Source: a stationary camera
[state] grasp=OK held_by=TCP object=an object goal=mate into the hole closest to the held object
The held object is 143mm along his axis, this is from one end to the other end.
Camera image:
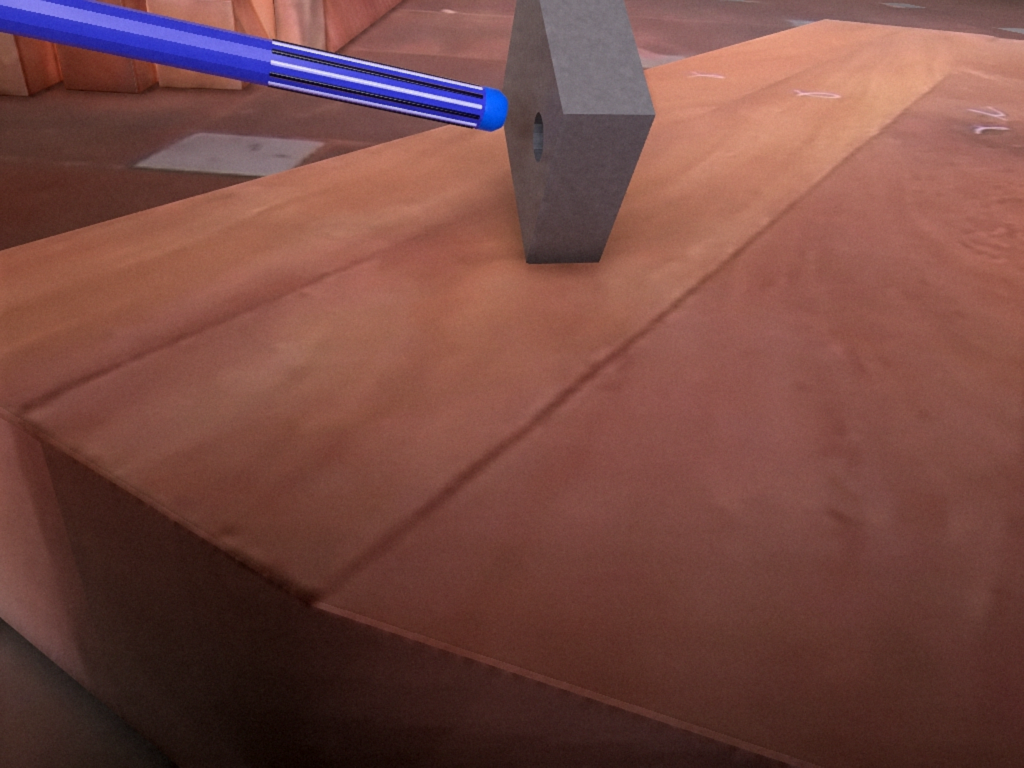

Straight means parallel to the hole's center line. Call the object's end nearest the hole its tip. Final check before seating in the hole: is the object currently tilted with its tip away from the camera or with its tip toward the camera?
It is tilted with its tip 7° away from the camera.
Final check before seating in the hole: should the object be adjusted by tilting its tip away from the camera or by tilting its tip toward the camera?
It should be adjusted by tilting its tip 7° toward the camera.
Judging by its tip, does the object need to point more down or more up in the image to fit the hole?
up
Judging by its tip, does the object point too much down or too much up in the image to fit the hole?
down
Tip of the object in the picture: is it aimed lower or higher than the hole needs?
lower
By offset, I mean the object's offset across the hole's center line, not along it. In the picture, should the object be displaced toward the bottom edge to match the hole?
Yes
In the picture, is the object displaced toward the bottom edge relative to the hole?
No
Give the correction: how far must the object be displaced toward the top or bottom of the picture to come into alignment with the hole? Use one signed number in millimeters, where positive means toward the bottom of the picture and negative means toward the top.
+3.9 mm
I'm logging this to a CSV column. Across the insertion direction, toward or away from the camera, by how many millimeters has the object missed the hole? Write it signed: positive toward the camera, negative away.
1.5
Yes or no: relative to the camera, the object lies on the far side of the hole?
No
